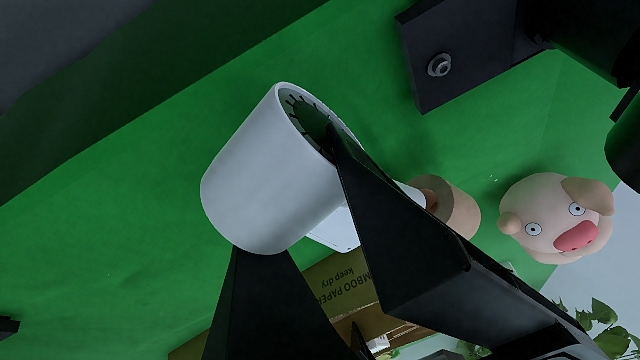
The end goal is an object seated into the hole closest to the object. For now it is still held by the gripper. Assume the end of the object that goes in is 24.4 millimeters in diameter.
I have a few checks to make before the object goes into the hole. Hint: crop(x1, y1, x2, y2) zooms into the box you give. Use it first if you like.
crop(380, 150, 480, 250)
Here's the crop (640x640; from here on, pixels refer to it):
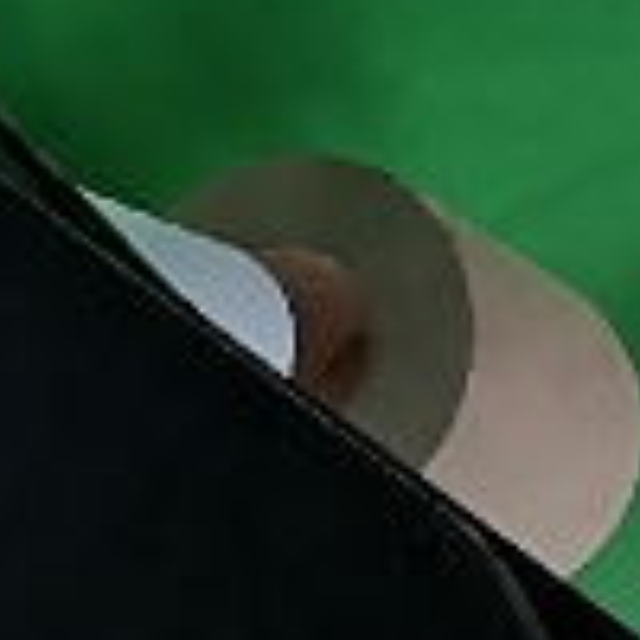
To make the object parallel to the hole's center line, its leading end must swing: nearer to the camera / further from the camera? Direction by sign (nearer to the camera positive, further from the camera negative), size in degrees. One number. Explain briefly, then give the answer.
Leading end at (197, 346)
10 mm back along its center line: (161, 335)
If it were straight, that would be at (152, 326)
The difference has a component of 11.2 px nearer to the camera
At about 7.54 px/mm, that's 11.2 / 7.54 = 1.5 mm
Its back end leans asin(1.5 / 10) = 9° that way, so its leading end points further from the camera
Answer: 9
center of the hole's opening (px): (273, 345)
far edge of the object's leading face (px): (110, 306)
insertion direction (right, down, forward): [0.71, 0.28, 0.65]
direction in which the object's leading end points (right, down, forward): [0.63, 0.18, 0.75]
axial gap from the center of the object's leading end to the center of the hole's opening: 15.8 mm
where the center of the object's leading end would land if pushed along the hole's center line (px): (262, 375)
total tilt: 9 deg
